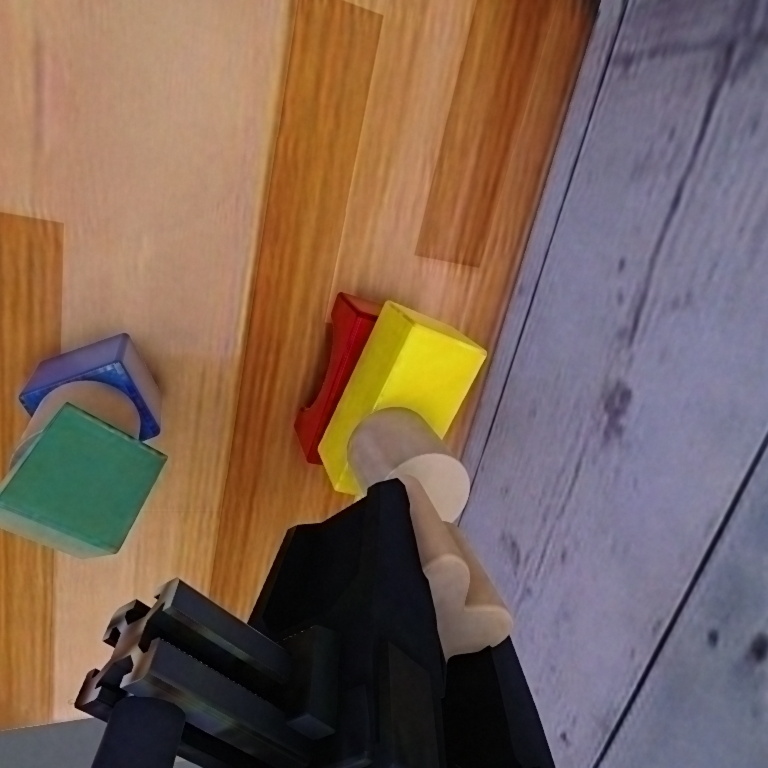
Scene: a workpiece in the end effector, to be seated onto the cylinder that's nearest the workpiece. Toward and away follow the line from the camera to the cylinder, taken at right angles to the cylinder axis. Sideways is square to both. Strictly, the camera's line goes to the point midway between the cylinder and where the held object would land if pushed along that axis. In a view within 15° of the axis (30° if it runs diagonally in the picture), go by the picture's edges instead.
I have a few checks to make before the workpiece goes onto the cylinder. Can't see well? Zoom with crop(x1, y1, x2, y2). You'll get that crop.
crop(40, 250, 500, 710)
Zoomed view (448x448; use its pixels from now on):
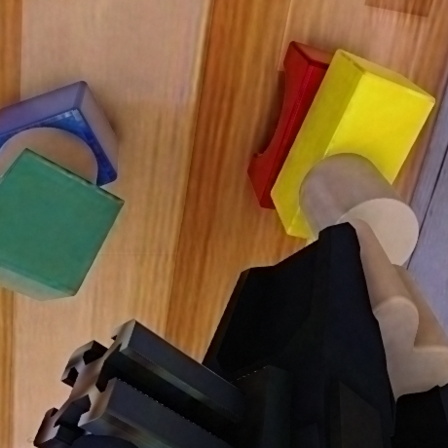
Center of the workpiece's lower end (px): (341,284)
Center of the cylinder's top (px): (373,242)
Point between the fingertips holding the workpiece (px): (349,295)
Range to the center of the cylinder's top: 15.2 cm
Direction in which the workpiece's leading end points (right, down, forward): [-0.26, -0.39, 0.88]
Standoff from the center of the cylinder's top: 26.8 mm
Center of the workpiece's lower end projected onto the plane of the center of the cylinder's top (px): (307,218)

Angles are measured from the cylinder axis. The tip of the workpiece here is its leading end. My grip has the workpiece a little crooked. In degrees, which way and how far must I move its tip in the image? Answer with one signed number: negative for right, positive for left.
2.9°

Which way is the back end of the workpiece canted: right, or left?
It's canted left.

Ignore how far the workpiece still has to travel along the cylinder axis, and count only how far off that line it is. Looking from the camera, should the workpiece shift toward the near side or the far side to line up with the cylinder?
Far side

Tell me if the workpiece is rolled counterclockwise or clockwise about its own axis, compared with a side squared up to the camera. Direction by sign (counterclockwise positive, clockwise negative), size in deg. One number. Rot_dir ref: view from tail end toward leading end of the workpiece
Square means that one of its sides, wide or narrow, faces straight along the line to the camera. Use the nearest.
17.6

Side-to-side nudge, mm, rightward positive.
12.0 mm

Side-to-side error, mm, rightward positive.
-12.0 mm
